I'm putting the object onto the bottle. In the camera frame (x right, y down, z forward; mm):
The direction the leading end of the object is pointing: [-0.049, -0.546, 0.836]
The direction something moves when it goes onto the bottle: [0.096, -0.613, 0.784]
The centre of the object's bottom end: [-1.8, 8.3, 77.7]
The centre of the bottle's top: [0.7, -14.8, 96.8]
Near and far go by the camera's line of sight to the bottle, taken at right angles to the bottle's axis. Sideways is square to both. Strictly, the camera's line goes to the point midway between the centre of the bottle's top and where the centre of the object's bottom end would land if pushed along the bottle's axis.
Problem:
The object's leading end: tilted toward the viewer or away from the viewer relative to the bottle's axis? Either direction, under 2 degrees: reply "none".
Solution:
away
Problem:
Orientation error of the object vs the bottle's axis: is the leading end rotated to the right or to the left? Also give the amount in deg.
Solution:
8 degrees left
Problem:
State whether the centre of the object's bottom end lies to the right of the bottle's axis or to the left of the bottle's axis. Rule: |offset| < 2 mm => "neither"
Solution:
neither
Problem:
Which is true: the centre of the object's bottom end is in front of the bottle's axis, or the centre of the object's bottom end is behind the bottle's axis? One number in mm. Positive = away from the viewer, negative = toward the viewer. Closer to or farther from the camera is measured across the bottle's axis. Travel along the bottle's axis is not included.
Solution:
6
